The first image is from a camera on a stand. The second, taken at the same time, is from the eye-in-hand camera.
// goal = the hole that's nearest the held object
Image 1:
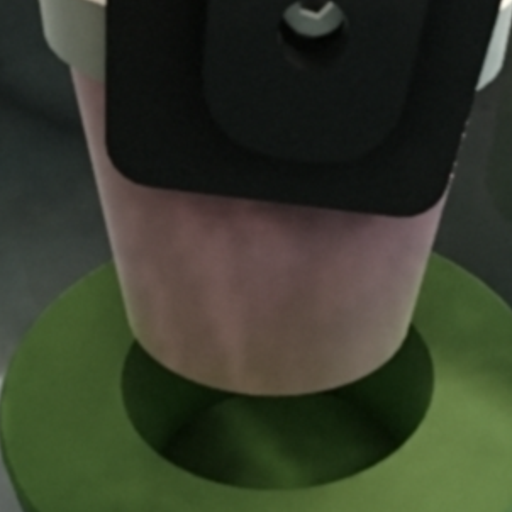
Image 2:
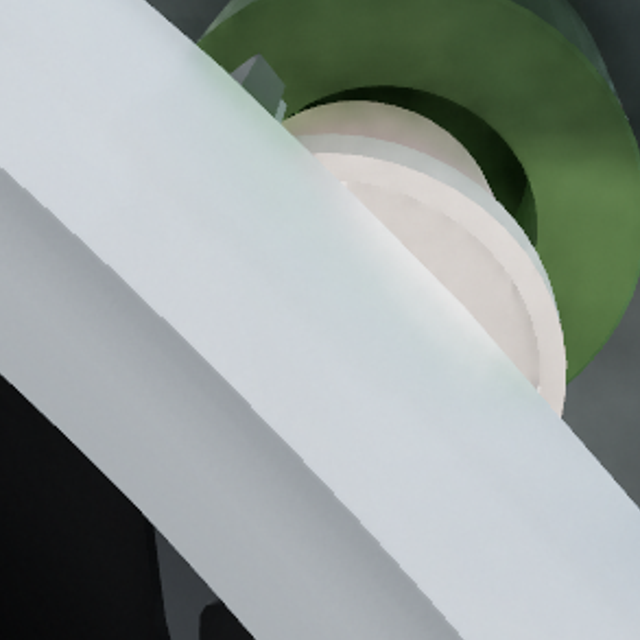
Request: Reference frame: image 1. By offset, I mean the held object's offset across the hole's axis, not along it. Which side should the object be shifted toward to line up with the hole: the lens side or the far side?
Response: the lens side
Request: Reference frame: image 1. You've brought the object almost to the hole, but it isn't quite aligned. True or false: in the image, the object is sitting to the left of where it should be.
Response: True
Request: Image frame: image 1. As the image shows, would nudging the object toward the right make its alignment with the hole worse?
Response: No
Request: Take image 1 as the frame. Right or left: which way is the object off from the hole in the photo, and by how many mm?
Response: Left, 1.0 mm
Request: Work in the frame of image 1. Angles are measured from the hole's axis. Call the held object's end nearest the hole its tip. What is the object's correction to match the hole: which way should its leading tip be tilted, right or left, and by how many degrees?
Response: Right, 3 degrees
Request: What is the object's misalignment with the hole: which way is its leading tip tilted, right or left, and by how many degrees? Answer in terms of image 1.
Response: Left, 3 degrees
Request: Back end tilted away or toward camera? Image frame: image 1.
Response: away
